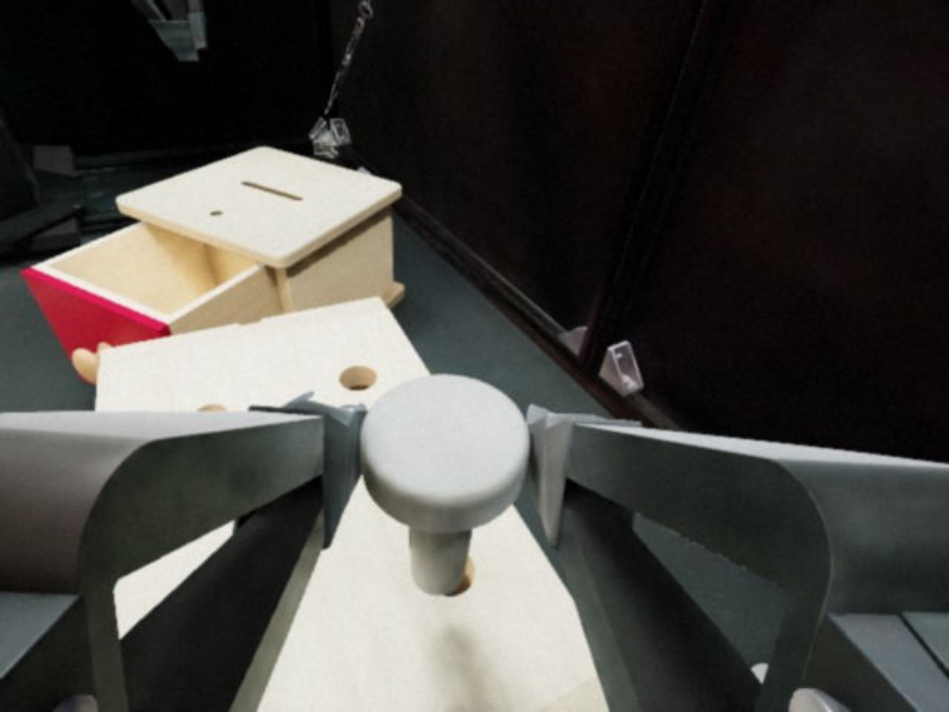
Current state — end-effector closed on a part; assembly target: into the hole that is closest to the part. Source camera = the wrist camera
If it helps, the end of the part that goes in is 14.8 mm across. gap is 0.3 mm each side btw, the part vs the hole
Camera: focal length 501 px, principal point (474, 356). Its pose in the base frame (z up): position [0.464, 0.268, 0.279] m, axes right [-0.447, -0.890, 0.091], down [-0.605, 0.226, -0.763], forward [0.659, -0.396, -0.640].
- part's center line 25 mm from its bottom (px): (441, 515)
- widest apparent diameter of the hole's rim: 50 px
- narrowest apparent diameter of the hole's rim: 49 px
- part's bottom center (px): (438, 569)
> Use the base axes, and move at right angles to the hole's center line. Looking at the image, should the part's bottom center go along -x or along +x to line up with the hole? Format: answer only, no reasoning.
+x
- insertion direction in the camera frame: [-0.09, 0.76, 0.64]
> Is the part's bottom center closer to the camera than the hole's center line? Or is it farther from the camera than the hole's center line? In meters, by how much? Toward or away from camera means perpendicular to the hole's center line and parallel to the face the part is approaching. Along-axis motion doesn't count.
0.0105 m closer
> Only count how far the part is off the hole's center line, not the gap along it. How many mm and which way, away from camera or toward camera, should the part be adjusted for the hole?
10.5 mm away from the camera.
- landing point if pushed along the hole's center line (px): (434, 604)
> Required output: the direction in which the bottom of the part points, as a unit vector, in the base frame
[-0.02, -0.01, -1.00]
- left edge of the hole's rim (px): (424, 568)
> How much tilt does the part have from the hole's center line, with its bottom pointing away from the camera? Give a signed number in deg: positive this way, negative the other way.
-1
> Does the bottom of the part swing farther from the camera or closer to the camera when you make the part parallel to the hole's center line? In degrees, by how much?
1° farther
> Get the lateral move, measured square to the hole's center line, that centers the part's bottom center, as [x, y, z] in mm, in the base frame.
[7.4, -8.2, 0.0]
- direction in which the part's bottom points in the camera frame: [-0.08, 0.77, 0.63]
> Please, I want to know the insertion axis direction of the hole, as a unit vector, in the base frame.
[0.00, 0.00, -1.00]
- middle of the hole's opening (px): (449, 571)
